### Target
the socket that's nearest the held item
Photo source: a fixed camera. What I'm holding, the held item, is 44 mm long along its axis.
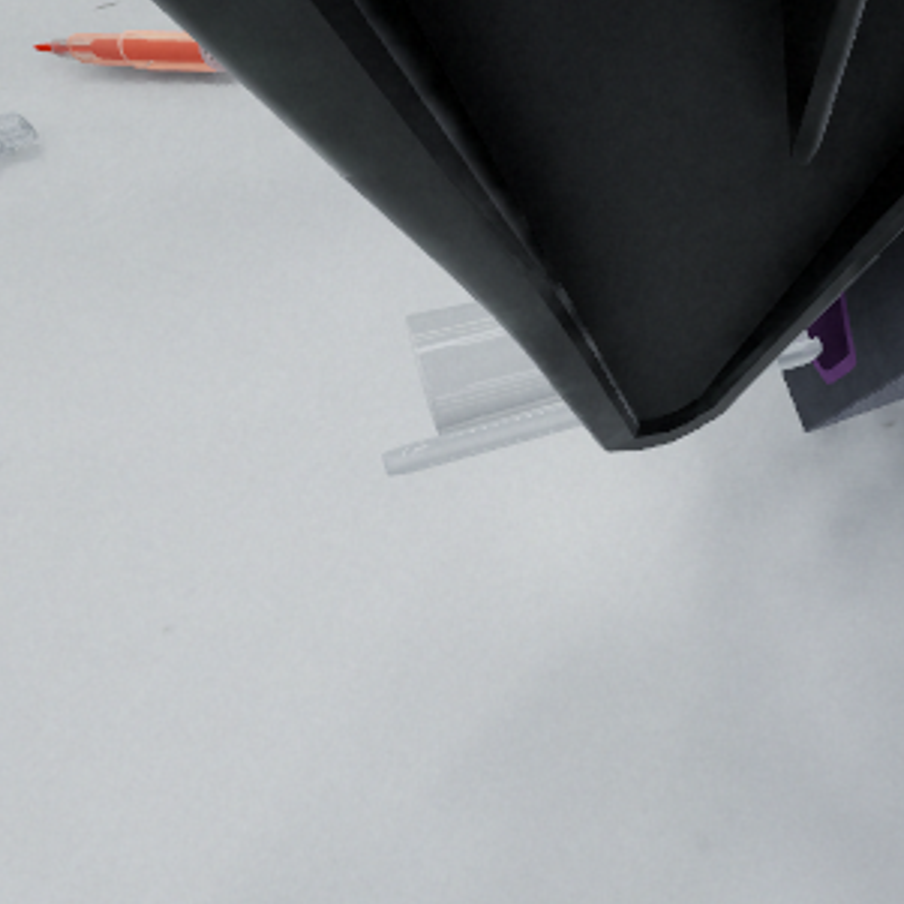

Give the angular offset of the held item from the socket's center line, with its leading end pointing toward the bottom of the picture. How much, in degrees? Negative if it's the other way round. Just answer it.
-1

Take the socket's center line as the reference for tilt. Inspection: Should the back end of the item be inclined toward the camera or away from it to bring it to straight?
The back end should be inclined 3° toward the camera.

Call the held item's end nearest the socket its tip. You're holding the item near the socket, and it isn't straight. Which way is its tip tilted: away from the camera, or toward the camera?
toward

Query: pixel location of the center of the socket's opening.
[809, 296]

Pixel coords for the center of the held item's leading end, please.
[793, 300]

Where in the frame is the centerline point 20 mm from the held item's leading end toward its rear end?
[632, 341]

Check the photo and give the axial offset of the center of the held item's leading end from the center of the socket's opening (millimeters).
2.0

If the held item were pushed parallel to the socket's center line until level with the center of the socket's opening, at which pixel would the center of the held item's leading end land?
[806, 297]

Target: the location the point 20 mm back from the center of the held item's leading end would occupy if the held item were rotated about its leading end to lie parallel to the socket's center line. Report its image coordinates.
[633, 336]

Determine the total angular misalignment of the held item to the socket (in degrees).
3

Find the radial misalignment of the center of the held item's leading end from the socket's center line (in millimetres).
0.8
